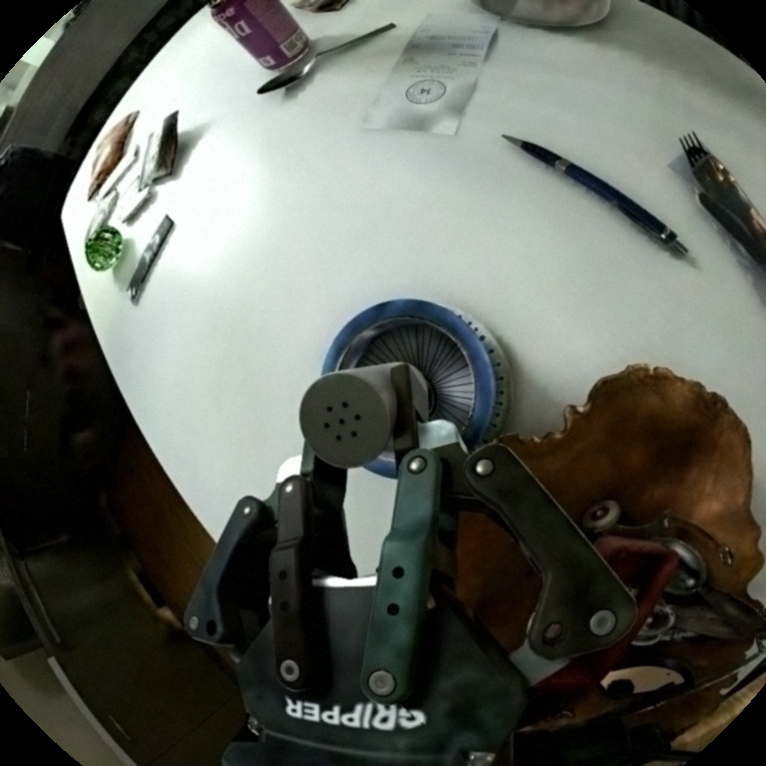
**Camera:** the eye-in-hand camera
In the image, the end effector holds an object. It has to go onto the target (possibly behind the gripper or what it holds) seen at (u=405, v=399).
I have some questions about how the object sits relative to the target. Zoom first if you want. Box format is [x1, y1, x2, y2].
[240, 280, 460, 500]
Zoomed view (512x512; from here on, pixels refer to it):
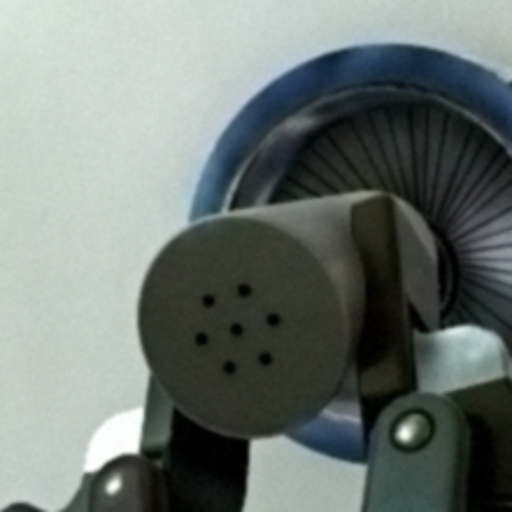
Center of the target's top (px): [385, 277]
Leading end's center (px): [369, 259]
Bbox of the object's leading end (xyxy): [304, 191, 436, 326]
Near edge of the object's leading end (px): [436, 252]
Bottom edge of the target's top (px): [392, 340]
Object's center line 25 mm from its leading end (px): [340, 274]
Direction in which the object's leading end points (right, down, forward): [0.27, -0.10, 0.96]
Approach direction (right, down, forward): [0.34, 0.01, 0.94]
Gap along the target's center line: 7.1 mm
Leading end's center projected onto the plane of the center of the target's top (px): [378, 259]
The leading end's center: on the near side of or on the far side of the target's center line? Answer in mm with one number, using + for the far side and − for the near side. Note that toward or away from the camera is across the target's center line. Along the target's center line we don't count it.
1.4
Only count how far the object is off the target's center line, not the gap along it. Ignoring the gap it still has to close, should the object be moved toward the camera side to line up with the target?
Yes
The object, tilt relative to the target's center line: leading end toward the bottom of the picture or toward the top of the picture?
Up
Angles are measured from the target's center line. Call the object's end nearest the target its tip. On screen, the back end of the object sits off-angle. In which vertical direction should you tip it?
Up
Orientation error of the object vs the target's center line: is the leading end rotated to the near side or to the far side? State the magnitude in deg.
Far side, 3°
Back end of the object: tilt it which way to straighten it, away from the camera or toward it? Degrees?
Away from the camera, 3°
